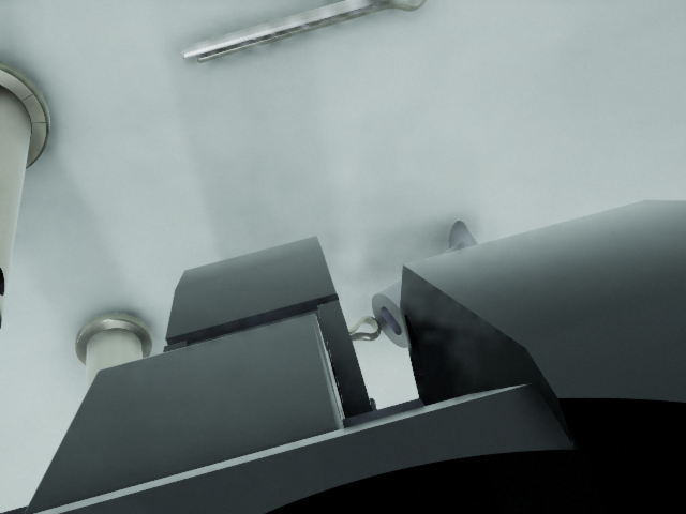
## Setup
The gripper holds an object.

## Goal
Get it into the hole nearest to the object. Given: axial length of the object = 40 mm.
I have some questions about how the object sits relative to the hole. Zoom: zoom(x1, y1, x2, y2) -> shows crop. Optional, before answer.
zoom(310, 280, 420, 390)
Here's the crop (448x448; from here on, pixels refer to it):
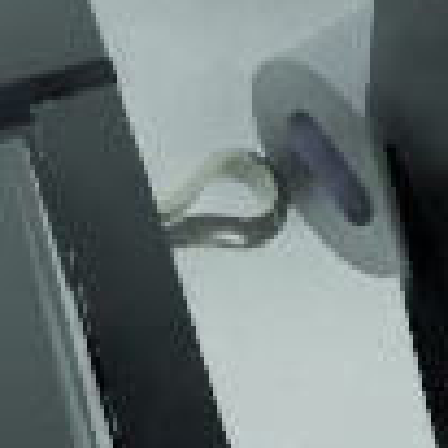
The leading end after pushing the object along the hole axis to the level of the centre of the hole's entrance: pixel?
(284, 181)
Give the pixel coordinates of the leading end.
(283, 181)
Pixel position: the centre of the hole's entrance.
(329, 168)
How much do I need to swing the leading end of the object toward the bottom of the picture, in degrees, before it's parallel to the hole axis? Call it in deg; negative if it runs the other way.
-10.5
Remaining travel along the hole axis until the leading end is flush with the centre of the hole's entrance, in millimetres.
0.1 mm
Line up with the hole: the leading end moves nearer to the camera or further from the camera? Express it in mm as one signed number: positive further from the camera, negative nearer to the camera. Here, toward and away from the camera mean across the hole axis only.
-6.6
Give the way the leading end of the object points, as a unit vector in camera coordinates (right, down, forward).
[0.87, -0.28, 0.39]
